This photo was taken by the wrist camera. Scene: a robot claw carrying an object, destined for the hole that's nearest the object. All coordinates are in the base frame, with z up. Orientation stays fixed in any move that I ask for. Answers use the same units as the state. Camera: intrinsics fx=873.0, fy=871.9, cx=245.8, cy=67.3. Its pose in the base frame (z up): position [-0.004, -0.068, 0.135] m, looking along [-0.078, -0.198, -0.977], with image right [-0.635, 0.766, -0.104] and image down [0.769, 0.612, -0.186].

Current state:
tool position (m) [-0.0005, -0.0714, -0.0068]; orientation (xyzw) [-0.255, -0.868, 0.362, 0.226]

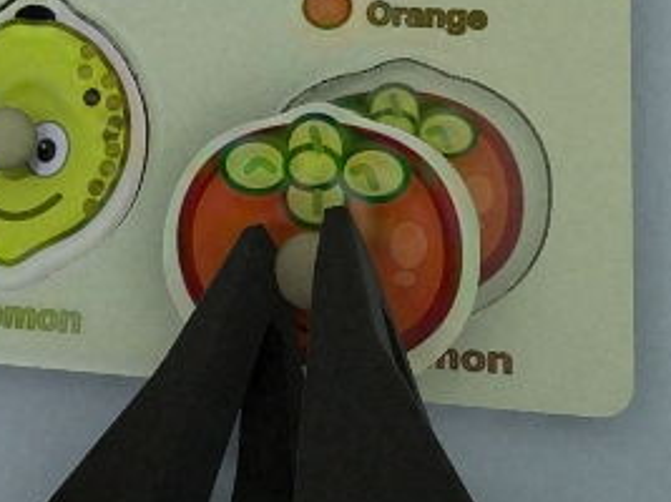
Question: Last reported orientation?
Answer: [-0.255, -0.868, 0.362, 0.226]
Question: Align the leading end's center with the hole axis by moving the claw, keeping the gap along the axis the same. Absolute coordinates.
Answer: [-0.0173, -0.0657, -0.0068]
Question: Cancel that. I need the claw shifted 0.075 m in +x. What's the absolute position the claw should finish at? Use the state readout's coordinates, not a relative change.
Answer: [0.0745, -0.0714, -0.0068]
